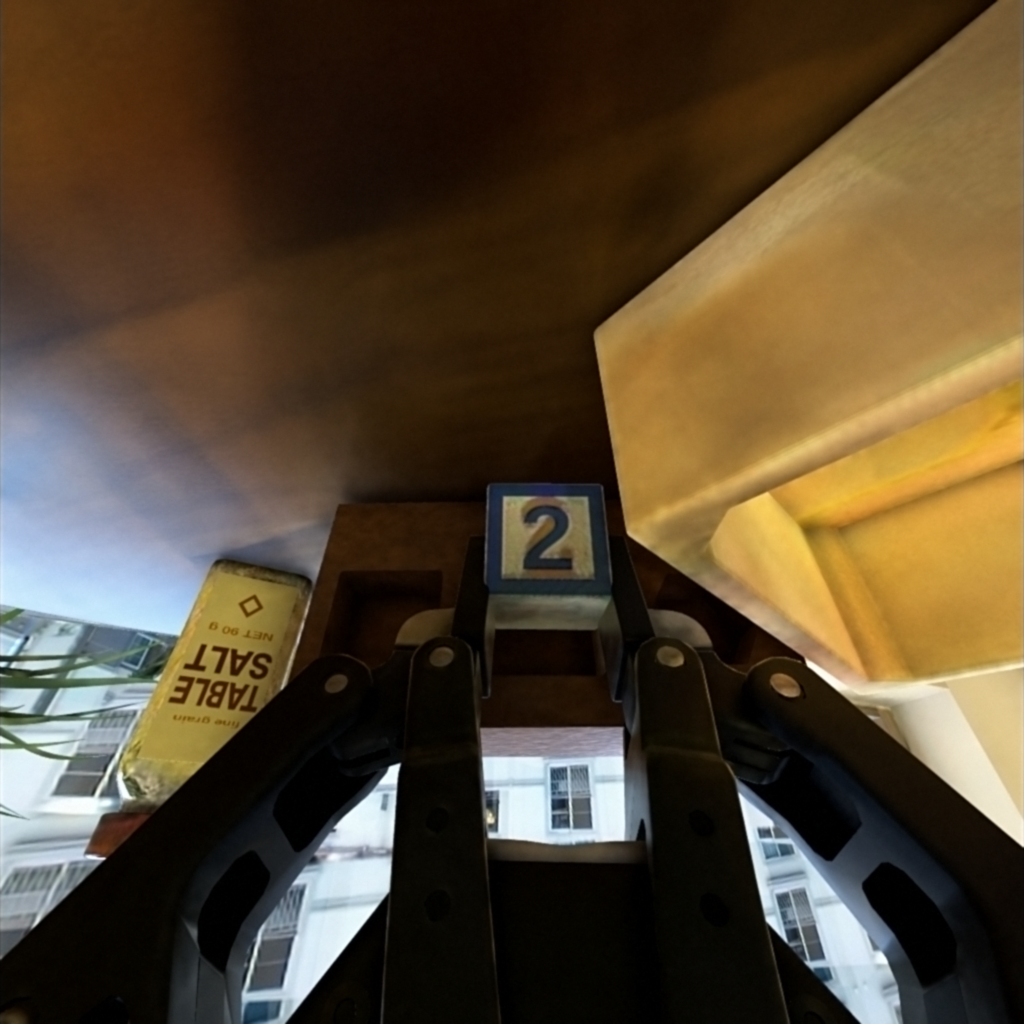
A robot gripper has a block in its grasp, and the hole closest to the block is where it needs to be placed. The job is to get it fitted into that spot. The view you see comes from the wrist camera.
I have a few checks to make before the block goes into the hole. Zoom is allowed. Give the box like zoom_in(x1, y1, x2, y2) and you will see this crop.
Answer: zoom_in(380, 450, 700, 770)
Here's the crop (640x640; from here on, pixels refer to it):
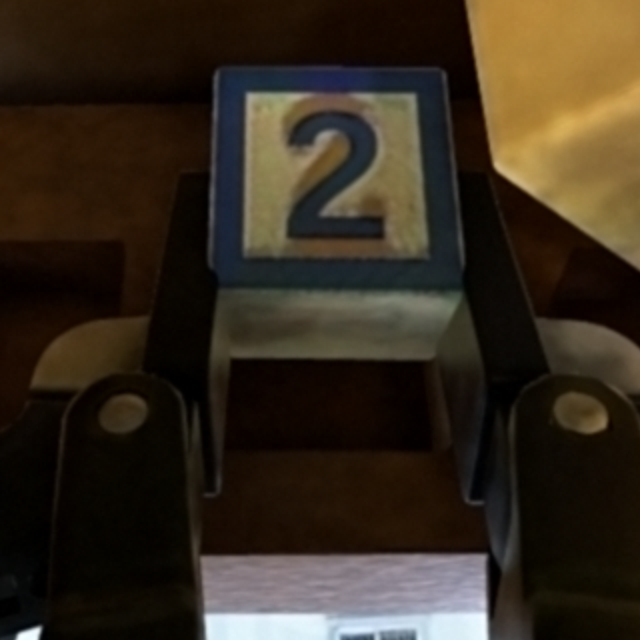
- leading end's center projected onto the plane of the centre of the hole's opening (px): [325, 287]
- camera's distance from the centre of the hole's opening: 14.6 cm
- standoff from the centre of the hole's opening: 10 mm
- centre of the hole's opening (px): [325, 335]
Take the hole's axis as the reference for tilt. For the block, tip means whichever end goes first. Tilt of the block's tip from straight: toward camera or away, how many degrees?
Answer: Away, 9.2°
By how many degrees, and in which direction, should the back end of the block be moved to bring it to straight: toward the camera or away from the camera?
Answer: 9.2°, away from the camera
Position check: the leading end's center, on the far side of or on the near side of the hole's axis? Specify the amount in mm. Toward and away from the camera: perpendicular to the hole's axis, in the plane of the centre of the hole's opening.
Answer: far side, 8 mm
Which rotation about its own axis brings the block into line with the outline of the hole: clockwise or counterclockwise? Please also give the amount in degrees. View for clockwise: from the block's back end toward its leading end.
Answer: counterclockwise, 0.6°
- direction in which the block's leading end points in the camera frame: [0.02, 0.47, 0.88]
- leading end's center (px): [327, 257]
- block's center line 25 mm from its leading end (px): [334, 188]
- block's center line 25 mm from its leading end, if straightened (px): [333, 160]
